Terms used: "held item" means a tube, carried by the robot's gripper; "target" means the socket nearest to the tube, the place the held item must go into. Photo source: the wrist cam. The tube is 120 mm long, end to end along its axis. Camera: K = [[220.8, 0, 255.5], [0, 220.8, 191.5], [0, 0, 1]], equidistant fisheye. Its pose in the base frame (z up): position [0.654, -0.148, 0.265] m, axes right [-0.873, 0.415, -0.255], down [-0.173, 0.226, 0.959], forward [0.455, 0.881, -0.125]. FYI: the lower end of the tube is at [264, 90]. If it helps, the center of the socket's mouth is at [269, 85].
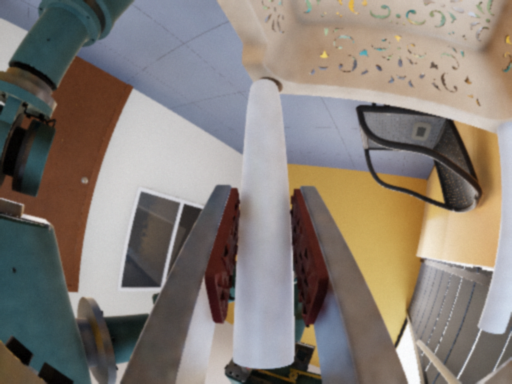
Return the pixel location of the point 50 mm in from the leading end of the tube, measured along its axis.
[264, 162]

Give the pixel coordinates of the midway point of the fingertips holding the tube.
[265, 209]

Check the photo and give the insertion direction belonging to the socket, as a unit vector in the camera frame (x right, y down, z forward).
[0.26, -0.96, 0.13]

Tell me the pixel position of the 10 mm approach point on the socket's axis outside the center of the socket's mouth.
[265, 98]

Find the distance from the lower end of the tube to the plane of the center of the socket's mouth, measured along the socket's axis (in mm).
11.5 mm

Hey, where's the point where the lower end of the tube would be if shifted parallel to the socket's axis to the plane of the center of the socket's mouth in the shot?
[269, 74]

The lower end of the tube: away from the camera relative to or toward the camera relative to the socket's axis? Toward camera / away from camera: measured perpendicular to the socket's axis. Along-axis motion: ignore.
Toward

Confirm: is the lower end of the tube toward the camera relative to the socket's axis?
Yes

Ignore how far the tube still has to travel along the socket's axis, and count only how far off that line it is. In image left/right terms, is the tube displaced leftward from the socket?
Yes

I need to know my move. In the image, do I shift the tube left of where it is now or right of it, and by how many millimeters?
Right of it, 2.2 mm

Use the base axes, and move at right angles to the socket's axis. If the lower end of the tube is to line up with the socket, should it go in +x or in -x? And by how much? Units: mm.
+x, 3.6 mm

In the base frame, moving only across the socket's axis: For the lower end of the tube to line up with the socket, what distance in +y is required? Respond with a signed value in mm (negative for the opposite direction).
9.9

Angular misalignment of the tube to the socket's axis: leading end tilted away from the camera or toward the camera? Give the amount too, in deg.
Away, 23.8 deg

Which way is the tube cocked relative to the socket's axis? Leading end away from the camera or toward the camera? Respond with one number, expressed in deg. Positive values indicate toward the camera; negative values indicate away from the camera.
-23.8

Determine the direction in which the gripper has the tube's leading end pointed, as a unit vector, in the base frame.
[0.36, 0.24, -0.90]

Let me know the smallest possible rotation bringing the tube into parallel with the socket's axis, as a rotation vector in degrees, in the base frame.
[-14, 21, 0]

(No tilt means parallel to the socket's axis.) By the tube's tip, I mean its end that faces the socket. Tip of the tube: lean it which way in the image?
Right

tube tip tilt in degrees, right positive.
-9.9

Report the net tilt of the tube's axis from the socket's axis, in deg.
25.7 deg
